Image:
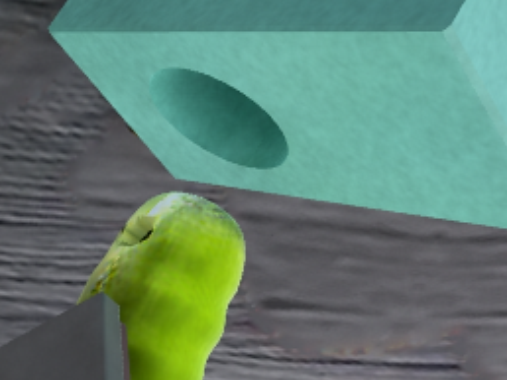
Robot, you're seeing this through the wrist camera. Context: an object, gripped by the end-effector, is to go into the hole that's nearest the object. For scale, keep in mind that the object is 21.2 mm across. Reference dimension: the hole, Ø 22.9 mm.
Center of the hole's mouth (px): (216, 120)
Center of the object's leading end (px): (204, 208)
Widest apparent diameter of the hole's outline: 158 px
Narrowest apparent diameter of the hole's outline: 68 px
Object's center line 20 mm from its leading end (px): (144, 328)
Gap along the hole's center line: 11.6 mm
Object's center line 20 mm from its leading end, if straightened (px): (133, 322)
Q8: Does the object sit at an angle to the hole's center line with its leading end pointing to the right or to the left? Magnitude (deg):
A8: Left, 5°
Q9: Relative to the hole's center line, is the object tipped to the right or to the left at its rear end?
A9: Right
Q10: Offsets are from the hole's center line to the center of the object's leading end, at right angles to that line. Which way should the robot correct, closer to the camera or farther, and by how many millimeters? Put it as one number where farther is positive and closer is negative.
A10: -2.9 mm
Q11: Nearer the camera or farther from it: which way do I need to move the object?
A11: Nearer the camera.
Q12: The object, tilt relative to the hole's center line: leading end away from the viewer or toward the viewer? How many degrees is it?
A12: Toward, 1°
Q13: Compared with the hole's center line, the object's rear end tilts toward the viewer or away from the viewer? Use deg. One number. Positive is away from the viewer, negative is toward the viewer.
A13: +1
